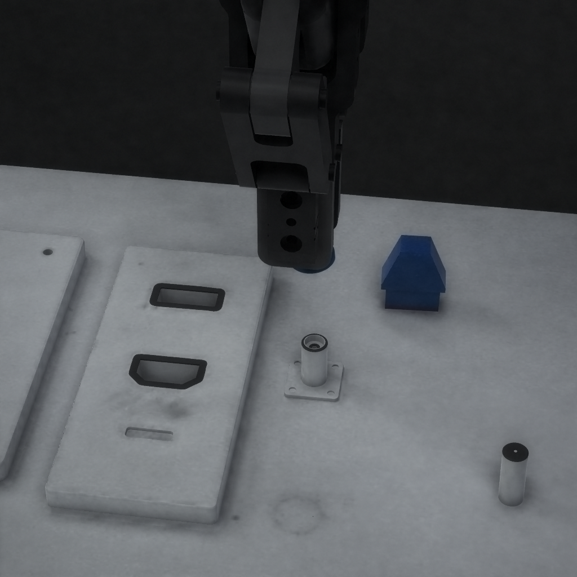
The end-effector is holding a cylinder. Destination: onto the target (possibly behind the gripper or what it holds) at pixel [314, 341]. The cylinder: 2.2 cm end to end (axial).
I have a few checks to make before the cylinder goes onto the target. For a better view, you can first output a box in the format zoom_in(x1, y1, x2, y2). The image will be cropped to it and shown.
zoom_in(240, 240, 390, 390)
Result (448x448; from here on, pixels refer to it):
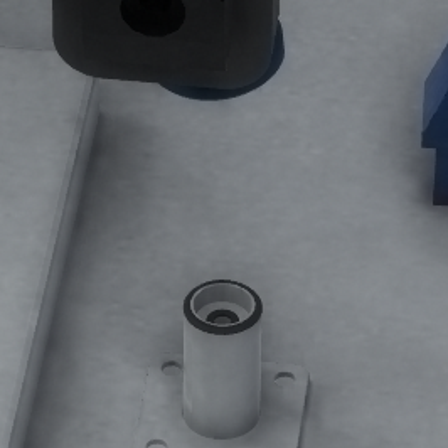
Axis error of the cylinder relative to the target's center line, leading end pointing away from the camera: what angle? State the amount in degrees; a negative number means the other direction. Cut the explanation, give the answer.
-0.7
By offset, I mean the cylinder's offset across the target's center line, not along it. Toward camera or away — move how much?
8 mm toward the camera.
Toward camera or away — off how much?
8 mm away from the camera.
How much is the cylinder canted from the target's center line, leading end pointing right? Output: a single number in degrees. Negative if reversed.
+7.7
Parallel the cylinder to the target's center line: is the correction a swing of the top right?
yes
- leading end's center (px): (216, 60)
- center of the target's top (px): (222, 303)
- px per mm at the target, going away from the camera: 6.3
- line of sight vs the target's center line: 48.6°
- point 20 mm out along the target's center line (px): (226, 157)
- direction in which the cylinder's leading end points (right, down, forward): [0.12, 0.77, 0.62]
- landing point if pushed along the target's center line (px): (211, 251)
